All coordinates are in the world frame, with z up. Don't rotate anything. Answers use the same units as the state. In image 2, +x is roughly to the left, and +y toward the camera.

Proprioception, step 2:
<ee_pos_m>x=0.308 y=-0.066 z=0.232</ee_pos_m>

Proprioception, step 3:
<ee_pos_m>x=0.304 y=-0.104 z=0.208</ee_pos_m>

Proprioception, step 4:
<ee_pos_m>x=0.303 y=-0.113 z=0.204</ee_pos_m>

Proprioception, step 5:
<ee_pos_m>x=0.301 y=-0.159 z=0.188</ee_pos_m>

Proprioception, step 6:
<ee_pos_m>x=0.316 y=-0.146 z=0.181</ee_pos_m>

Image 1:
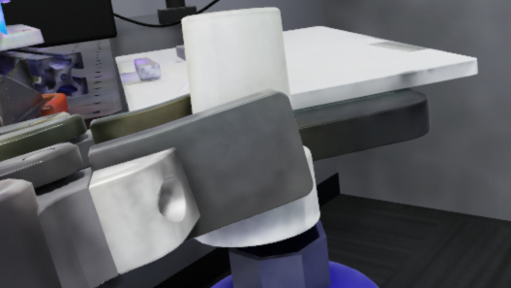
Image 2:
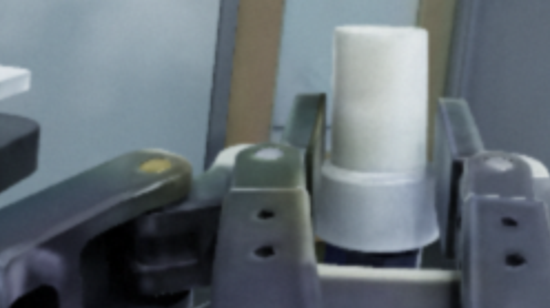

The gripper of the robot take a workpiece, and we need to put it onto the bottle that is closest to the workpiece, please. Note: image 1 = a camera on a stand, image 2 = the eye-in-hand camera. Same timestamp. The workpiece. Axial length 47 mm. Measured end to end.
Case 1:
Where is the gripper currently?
x=0.316 y=-0.146 z=0.181

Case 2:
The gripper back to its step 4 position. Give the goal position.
x=0.303 y=-0.113 z=0.204
